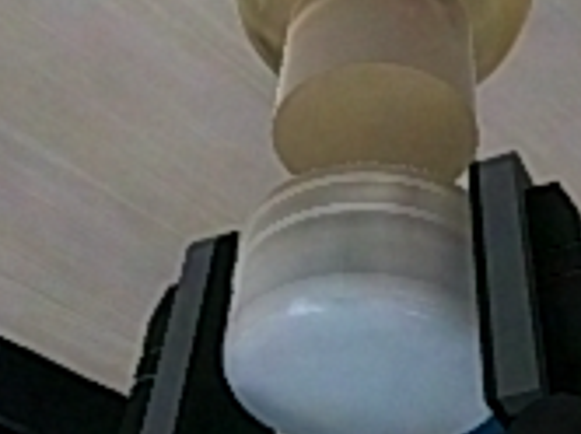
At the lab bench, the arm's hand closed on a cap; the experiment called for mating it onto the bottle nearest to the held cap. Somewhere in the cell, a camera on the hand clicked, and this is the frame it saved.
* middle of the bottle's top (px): (375, 138)
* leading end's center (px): (374, 254)
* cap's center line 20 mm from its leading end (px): (366, 379)
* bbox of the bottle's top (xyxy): [271, 62, 479, 205]
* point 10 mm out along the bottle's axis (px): (372, 185)
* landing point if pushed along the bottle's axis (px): (379, 148)
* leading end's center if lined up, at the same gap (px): (369, 245)
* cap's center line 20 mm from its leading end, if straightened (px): (368, 381)
